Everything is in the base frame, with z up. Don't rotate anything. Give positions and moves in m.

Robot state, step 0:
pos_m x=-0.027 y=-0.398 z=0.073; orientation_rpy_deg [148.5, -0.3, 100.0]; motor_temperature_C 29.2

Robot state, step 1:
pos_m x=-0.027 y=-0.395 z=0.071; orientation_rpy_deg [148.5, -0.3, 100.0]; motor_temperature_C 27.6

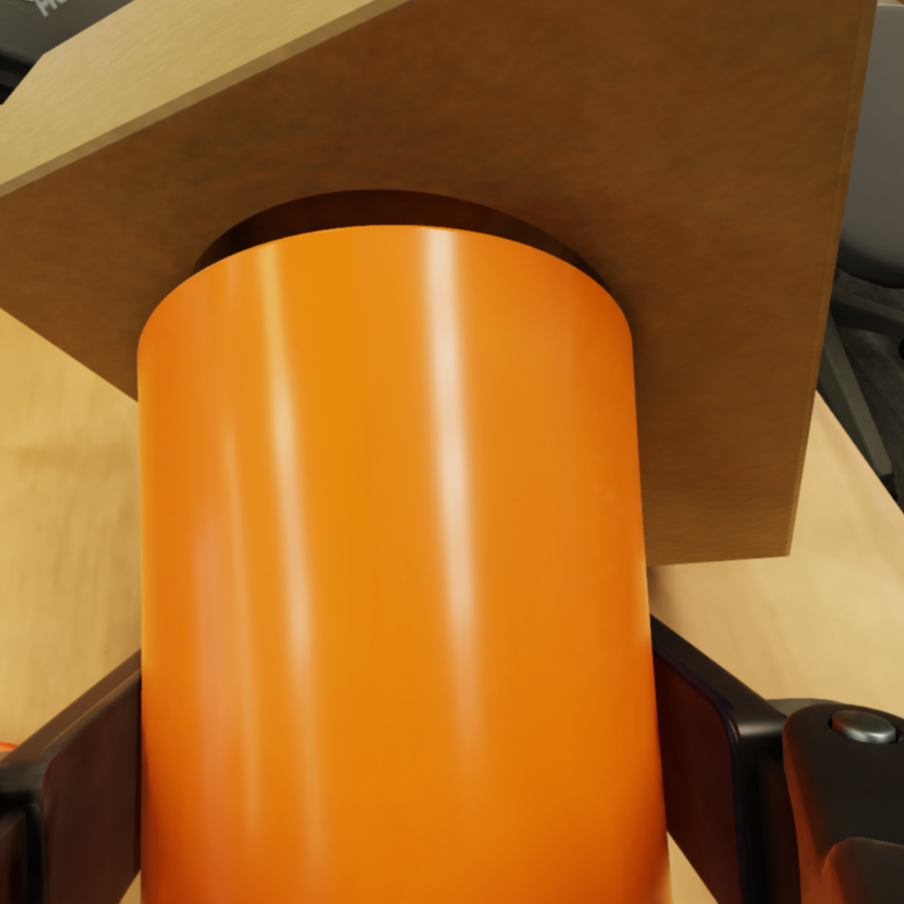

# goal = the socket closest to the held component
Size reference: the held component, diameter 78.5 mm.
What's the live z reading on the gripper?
0.071

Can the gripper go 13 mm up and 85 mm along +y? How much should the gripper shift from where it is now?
x=0.000 y=0.085 z=0.013

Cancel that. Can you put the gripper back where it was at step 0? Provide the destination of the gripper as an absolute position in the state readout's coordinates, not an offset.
x=-0.027 y=-0.398 z=0.073
